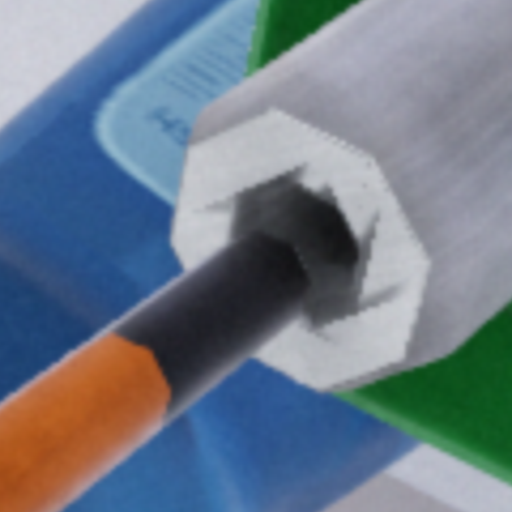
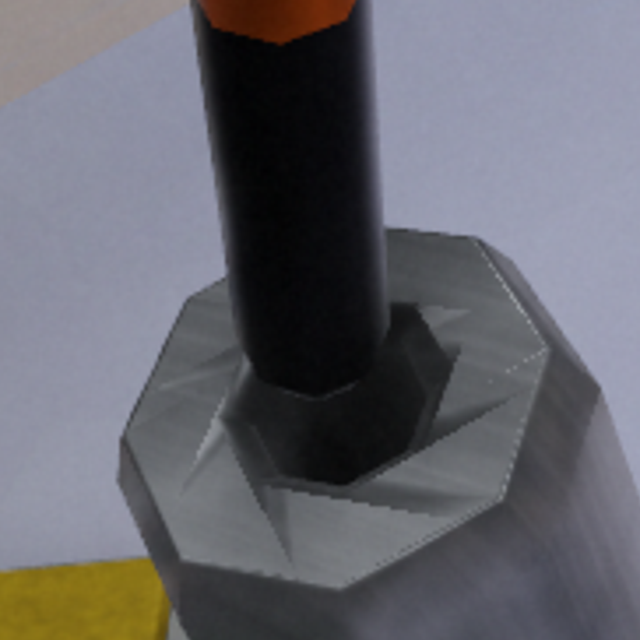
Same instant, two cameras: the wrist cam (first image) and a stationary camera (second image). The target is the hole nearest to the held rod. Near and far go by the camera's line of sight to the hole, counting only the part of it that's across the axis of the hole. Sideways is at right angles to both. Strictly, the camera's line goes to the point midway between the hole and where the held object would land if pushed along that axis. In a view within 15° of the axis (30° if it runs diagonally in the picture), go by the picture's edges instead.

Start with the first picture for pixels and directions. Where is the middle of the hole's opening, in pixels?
(295, 253)
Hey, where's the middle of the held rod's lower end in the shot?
(277, 268)
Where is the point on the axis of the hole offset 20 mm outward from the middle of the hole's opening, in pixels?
(143, 370)
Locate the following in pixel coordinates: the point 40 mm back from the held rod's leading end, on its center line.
(33, 453)
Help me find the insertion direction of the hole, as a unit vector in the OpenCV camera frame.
[0.53, -0.36, 0.77]
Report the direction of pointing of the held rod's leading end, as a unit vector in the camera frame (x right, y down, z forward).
[0.38, -0.23, 0.90]
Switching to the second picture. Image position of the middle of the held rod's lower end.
(315, 365)
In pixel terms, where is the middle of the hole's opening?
(333, 390)
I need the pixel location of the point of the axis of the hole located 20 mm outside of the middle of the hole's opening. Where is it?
(209, 135)
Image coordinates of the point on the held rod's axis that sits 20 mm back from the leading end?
(290, 99)
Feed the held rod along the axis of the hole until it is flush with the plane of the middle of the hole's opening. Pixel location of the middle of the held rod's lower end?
(329, 392)
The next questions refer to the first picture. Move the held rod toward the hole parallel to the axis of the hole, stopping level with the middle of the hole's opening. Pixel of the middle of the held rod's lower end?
(294, 255)
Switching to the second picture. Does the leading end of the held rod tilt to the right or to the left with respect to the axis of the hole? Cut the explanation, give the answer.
left
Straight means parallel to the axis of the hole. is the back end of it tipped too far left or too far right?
right
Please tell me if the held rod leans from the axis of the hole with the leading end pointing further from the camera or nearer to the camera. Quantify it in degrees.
further, 6°
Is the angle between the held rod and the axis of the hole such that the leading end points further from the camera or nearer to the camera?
further
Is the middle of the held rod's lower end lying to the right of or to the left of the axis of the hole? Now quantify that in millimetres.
left, 0.2 mm
